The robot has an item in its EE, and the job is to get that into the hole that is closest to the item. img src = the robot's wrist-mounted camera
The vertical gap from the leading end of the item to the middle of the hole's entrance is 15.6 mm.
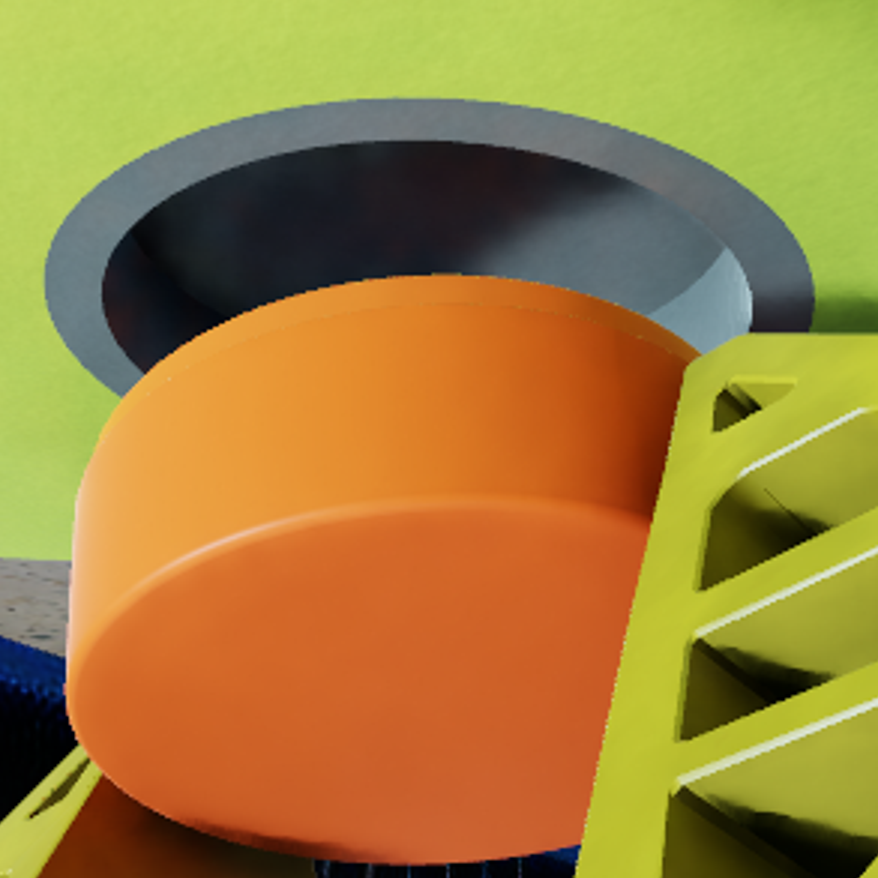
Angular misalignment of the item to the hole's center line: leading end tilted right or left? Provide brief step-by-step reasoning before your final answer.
Leading end at (418, 499)
10 mm back along its center line: (427, 613)
If it were straight, that would be at (414, 626)
The difference has a component of 12.4 px right
At about 13.89 px/mm, that's 12.4 / 13.89 = 0.9 mm
Its back end leans asin(0.9 / 10) = 5° that way, so its leading end points left
Answer: left
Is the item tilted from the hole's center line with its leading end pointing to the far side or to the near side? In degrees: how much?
12 degrees to the far side
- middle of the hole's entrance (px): (420, 329)
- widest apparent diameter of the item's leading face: 662 px
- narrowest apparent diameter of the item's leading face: 390 px
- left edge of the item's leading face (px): (92, 510)
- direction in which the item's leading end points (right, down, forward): [-0.01, -0.75, 0.66]
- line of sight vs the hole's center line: 61 degrees
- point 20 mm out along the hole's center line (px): (412, 560)
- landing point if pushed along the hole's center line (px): (424, 321)
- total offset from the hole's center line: 1.4 mm
